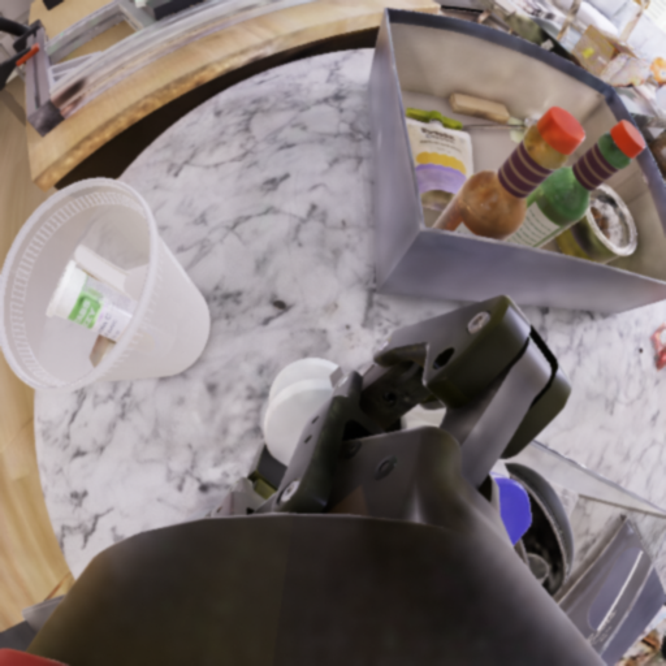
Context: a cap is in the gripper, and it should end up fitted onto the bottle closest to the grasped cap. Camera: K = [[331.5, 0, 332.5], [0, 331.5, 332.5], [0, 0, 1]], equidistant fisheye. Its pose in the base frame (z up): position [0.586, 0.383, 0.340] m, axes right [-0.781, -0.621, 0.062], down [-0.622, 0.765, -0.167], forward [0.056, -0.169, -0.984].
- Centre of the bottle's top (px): [313, 404]
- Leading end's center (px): [313, 423]
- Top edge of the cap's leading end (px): [316, 378]
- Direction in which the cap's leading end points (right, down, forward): [-0.19, -0.24, 0.95]
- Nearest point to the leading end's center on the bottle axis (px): [313, 405]
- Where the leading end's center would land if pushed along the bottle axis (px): [313, 421]
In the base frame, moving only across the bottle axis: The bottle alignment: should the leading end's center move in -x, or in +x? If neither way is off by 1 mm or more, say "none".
+x
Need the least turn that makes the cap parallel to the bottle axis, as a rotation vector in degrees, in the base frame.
[13, 21, 0]
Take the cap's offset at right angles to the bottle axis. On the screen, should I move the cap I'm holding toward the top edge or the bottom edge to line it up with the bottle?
top
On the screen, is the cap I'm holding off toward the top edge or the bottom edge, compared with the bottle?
bottom
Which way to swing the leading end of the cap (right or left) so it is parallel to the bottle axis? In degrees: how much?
Unclear from this view: probably between 33° left and 36° right. A closer look or another angle would help.
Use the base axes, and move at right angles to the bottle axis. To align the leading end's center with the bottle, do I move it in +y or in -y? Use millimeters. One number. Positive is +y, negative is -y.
-6.9
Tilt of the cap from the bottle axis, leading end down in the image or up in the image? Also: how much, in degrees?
Can't tell exactly from this view: probably between 73° up and 4° up. A closer look or another angle would help.
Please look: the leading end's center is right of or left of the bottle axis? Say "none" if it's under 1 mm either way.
none
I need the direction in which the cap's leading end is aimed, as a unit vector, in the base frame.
[0.35, -0.22, -0.91]
